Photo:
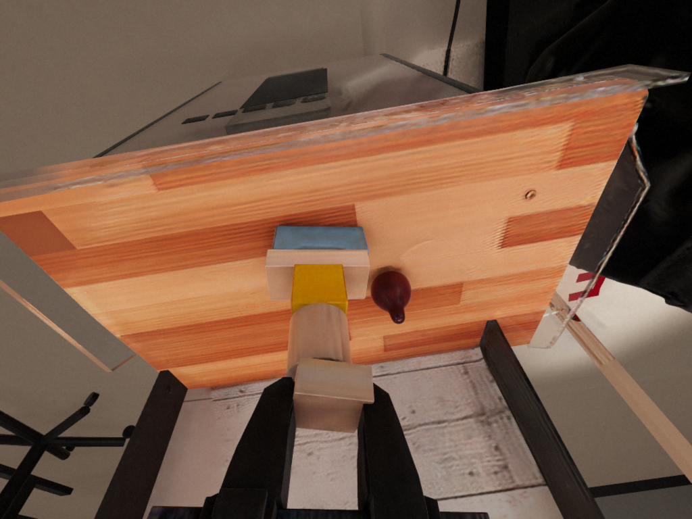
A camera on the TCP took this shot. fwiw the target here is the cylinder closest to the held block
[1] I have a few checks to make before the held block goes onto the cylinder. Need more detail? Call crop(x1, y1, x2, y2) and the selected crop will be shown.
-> crop(270, 300, 420, 450)
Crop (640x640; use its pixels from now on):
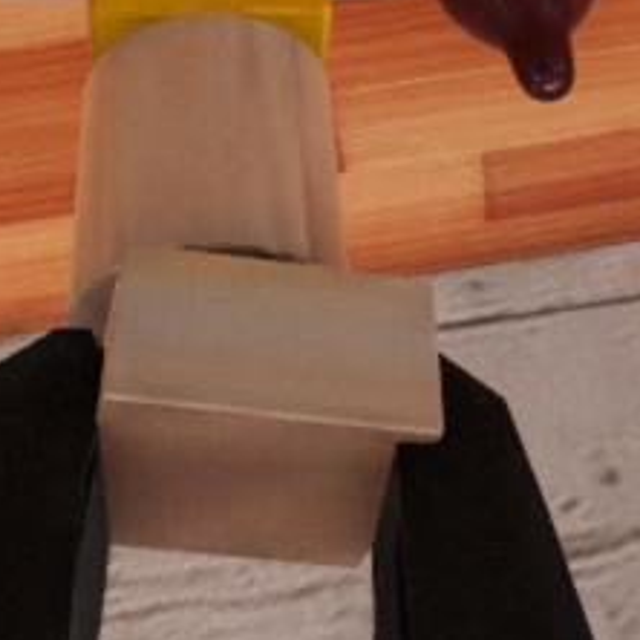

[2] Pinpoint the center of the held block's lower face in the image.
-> (253,339)

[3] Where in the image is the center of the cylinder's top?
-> (211,327)

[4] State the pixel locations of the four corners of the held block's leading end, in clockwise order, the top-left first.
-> (124,238), (434,278), (360,422), (91,393)

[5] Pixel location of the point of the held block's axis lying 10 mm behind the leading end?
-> (248,440)

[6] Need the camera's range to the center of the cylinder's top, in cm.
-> 13.6 cm

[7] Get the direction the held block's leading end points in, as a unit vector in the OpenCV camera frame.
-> [0.00, -0.63, 0.78]

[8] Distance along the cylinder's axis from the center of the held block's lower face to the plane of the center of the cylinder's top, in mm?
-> 2 mm

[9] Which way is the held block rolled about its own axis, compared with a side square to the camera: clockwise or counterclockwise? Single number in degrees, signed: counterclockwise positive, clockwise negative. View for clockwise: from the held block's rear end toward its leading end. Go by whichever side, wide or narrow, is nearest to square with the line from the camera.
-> -9

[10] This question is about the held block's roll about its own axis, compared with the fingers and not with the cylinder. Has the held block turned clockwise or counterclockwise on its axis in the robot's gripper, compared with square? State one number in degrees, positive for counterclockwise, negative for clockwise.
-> -9

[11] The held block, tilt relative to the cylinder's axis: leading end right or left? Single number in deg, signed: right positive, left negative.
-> 5

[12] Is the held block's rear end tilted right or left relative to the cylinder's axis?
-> left

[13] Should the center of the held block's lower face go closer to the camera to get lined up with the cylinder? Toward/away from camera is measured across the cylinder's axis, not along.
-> no

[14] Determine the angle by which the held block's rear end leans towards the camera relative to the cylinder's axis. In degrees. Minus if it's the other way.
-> 0

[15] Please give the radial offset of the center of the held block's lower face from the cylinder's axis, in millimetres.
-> 5
